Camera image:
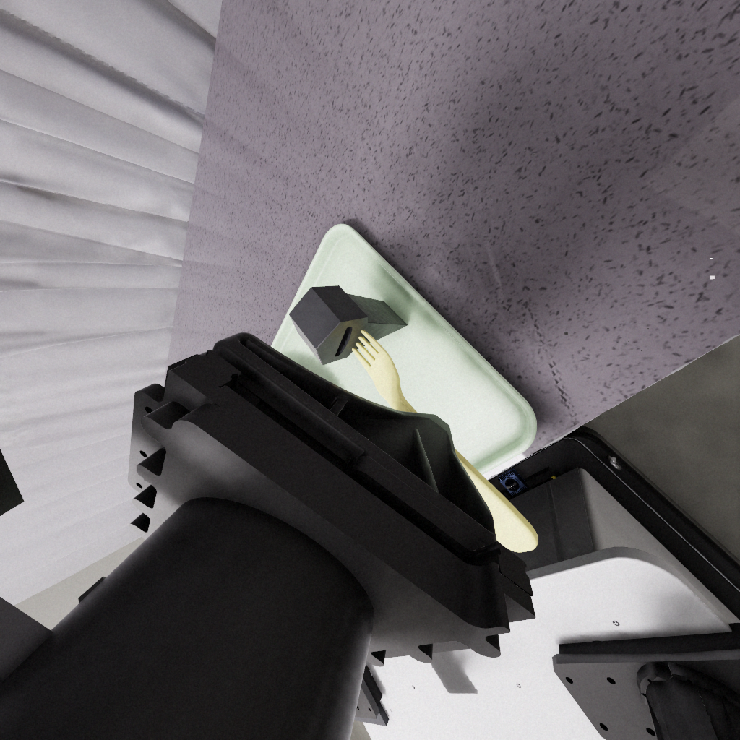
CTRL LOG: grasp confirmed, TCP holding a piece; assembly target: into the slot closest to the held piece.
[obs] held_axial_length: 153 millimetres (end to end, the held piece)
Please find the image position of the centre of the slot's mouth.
(344, 341)

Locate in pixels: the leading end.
(357, 339)

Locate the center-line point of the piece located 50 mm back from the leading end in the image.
(403, 390)

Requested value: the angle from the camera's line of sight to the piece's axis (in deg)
64°

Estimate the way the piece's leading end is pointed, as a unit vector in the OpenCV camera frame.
[-0.62, -0.72, 0.33]

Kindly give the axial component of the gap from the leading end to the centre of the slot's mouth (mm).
0.7 mm

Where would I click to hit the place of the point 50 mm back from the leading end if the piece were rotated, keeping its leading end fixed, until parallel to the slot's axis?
(402, 391)

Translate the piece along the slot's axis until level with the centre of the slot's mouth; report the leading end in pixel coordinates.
(357, 338)

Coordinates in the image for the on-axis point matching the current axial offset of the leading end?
(345, 342)

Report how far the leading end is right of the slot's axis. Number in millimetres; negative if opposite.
8.2

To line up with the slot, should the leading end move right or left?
left

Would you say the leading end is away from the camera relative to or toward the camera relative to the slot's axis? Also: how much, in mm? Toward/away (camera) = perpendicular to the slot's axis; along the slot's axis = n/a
away, 9.2 mm

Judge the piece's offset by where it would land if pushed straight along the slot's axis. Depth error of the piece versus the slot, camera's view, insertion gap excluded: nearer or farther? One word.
farther

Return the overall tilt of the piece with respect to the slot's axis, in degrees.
0°
